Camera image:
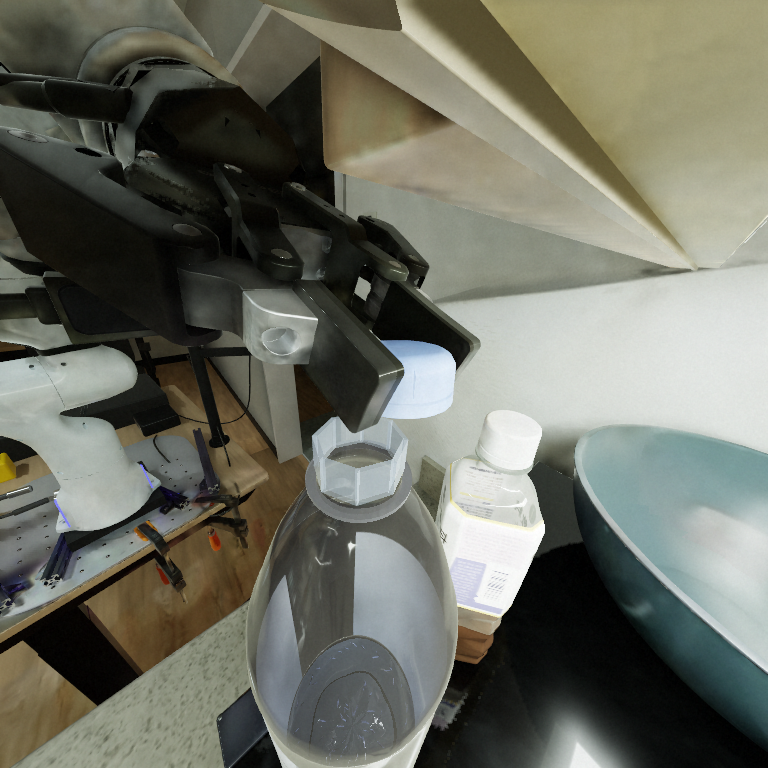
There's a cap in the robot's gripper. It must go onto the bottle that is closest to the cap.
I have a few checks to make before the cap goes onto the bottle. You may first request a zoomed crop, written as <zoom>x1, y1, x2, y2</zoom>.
<zoom>260, 260, 530, 530</zoom>
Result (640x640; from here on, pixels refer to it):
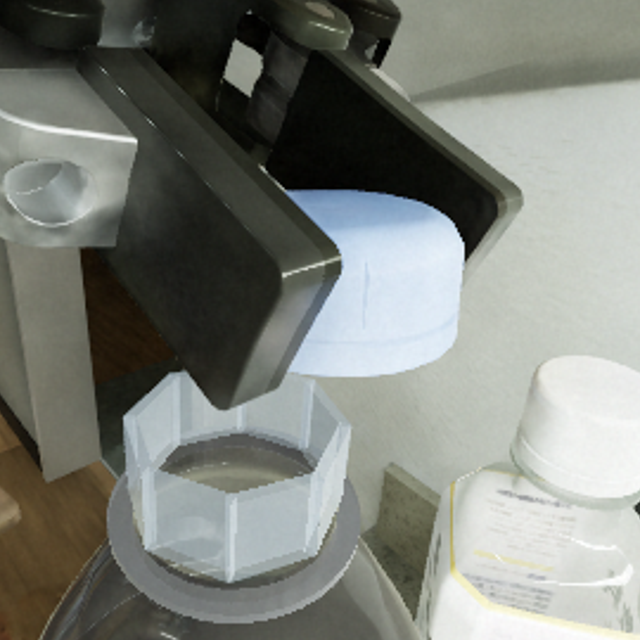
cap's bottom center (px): (329, 322)
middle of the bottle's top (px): (239, 420)
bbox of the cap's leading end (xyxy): [206, 282, 455, 378]
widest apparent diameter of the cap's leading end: 249 px
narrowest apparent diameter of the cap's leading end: 94 px
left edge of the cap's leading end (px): (205, 319)
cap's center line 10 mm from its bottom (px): (332, 247)
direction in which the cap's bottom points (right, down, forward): [-0.02, 0.94, 0.33]
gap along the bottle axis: 7.9 mm
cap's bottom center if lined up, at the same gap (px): (240, 363)
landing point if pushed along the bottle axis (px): (324, 373)
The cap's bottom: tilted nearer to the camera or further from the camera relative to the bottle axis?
nearer
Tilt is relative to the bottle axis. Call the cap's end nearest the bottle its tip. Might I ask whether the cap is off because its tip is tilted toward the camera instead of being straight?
Yes
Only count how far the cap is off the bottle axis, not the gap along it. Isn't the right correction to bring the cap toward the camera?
Yes
